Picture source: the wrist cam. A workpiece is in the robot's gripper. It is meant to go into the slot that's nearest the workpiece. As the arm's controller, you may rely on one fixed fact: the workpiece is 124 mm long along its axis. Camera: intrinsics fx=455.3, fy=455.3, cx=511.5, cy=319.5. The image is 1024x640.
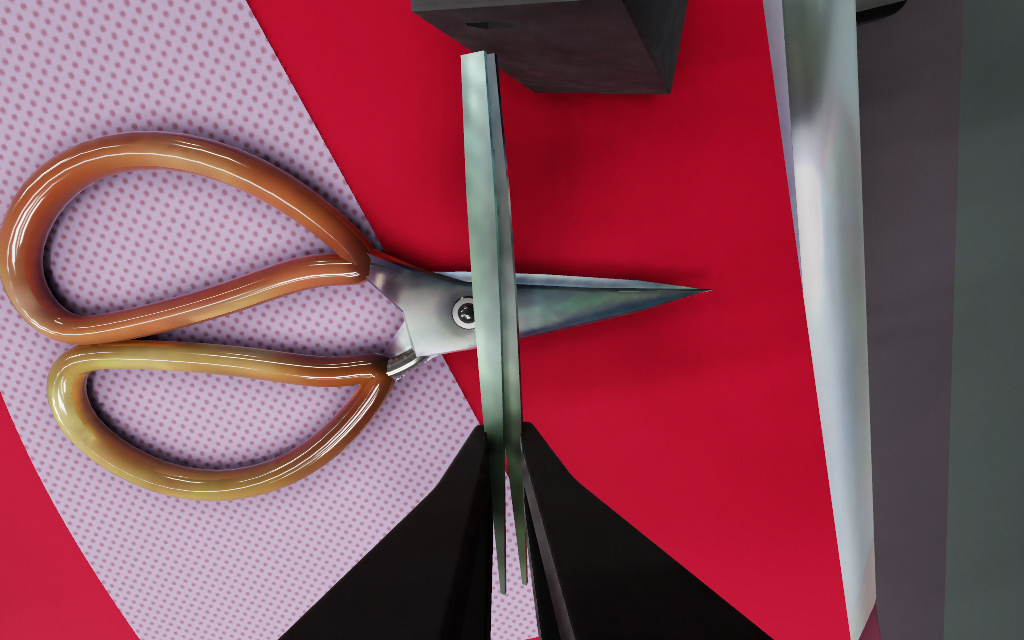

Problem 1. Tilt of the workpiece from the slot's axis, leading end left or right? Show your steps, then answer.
Leading end at x=478, y=53
50 mm back along its center line: x=495, y=310
If it were straight, that would be at x=457, y=308
The difference has a component of 37.9 px right
At about 4.63 px/mm, that's 37.9 / 4.63 = 8.2 mm
Its rear end leans asin(8.2 / 50) = 9° that way, so its leading end points left
Answer: Left

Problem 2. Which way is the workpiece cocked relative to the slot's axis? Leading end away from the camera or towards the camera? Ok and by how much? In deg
Away, 2 degrees

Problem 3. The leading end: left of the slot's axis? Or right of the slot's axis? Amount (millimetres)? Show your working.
Leading end at x=478, y=53, slot at x=492, y=25
Gap along the axis ≈ 5.0 mm
Pushed straight in, it lands at x=480, y=23
Its miss has a component of 12.0 px left
Scale that way ≈ 5.4 px/mm
Offset = 12.0 / 5.4 = 2.2 mm
Answer: Left, 2.2 mm

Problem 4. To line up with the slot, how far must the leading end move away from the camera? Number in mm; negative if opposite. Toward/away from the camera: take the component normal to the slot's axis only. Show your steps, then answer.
Leading end at x=478, y=53, slot at x=492, y=25
Gap along the axis ≈ 5.0 mm
Pushed straight in, it lands at x=480, y=23
Its miss has a component of 0.4 px towards the camera
Scale that way ≈ 1.91 px/mm
Offset = 0.4 / 1.91 = 0.2 mm
Answer: 0.2
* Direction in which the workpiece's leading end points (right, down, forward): [-0.06, -0.97, -0.24]
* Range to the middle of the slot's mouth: 10.2 cm
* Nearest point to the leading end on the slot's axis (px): x=490, y=55
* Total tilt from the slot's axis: 10 degrees
